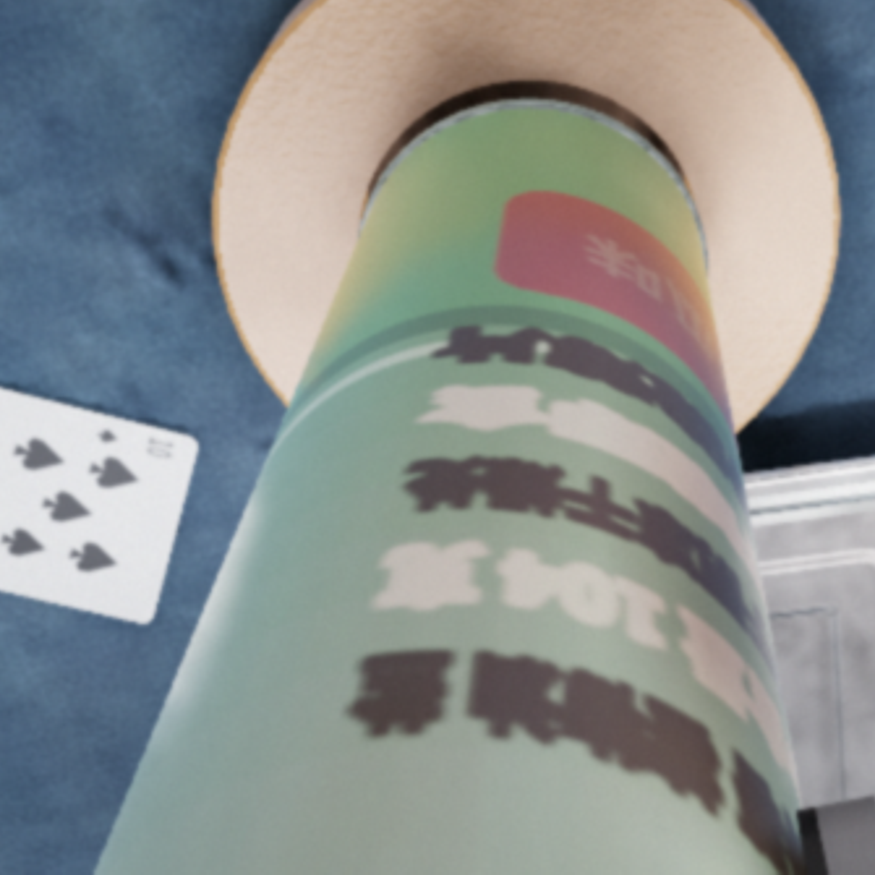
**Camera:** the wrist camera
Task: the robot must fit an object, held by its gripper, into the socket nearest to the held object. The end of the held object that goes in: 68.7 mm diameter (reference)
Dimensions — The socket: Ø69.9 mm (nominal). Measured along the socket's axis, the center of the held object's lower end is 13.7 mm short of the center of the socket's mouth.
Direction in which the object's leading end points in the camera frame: [0.01, -0.45, 0.89]
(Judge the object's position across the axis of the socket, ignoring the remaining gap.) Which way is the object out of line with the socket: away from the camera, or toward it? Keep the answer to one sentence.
It is out of line toward the camera.
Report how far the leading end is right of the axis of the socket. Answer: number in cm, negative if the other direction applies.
0.0
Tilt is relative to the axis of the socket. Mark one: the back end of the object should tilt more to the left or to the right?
right
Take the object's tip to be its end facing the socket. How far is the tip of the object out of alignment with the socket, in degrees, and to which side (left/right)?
3 degrees, right
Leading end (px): (532, 269)
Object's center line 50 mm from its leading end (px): (520, 385)
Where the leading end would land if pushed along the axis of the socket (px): (531, 242)
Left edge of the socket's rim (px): (359, 255)
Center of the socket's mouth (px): (530, 247)
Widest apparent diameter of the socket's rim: 340 px
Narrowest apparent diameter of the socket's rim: 315 px
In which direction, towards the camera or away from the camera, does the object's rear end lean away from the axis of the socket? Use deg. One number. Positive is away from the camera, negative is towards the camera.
-1
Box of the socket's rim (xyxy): [358, 80, 698, 396]
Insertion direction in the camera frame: [-0.05, -0.46, 0.89]
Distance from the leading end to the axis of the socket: 0.1 cm
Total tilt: 4°
